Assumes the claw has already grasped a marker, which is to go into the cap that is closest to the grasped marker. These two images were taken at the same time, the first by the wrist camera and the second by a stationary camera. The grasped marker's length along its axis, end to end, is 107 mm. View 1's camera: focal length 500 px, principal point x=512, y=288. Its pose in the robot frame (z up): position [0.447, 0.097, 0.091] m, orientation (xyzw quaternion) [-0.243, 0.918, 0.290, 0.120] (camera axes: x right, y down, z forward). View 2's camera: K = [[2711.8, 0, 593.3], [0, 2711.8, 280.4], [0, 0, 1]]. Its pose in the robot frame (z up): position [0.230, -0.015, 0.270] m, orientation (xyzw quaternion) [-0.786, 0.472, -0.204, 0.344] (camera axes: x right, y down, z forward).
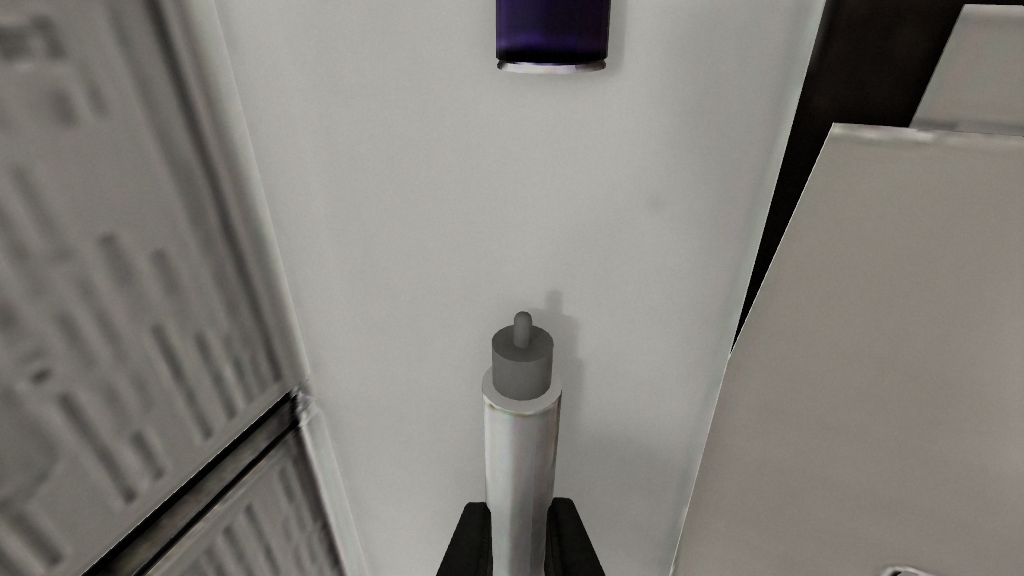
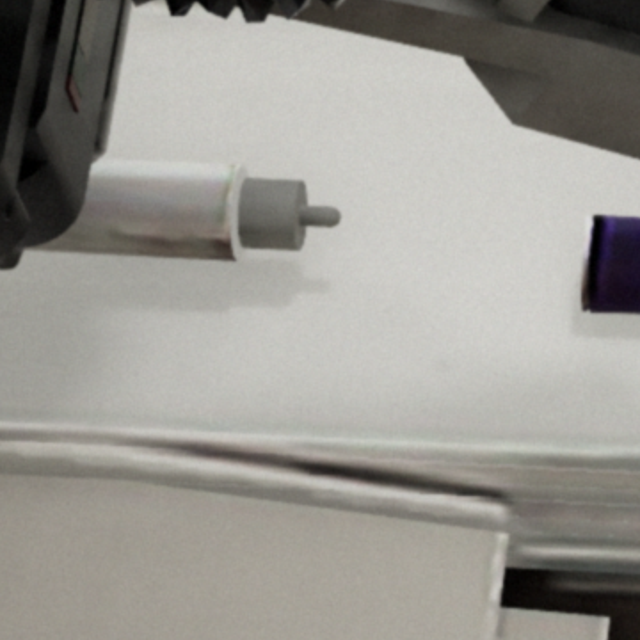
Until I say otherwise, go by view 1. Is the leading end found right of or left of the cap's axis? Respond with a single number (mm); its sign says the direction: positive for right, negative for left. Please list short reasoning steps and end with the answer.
Leading end at x=523, y=312, cap at x=550, y=66
Gap along the axis ≈ 32.2 mm
Pushed straight in, it lands at x=524, y=71
Its miss has a component of 26.5 px left
Scale that way ≈ 8.7 px/mm
Offset = 26.5 / 8.7 = 3.0 mm
=> -3.0
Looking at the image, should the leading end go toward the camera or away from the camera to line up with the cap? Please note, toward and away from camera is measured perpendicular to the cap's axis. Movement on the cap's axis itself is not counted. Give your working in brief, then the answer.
View 1: leading end at x=523, y=312, cap at x=550, y=66
View 2: leading end at x=341, y=217, cap at x=584, y=263
Let g be the gap along the axis, d the offset away from view 1's camera, and s the offset to the right in view 1
s ≈ -3.1 mm
In view 1 it looks 32.5 mm out along the axis: 0.99 g - 0.11 d = 32.5
In view 2 it looks -4.6 mm across the axis (down is positive): 0.48 d + 0.87 s = -4.6
Solving: g = 32.4 mm, d = -4.0 mm
=> Away
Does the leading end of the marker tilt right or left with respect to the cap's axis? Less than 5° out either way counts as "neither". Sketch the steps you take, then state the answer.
Leading end at x=523, y=312
50 mm back along its center line: x=518, y=522
If it were straight, that would be at x=522, y=527
The difference has a component of 4.1 px left
At about 5.11 px/mm, that's 4.1 / 5.11 = 0.8 mm
Its back end leans asin(0.8 / 50) = 1° that way, so its leading end points right
=> neither
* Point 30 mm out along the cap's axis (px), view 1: x=544, y=285
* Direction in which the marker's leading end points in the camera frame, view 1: [0.01, -0.85, -0.52]
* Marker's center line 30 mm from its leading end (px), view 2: x=116, y=207
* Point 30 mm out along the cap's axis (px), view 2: x=358, y=253
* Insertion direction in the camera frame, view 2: [1.00, 0.04, -0.05]
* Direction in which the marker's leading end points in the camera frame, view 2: [1.00, 0.05, -0.08]
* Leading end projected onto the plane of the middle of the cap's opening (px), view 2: x=585, y=227
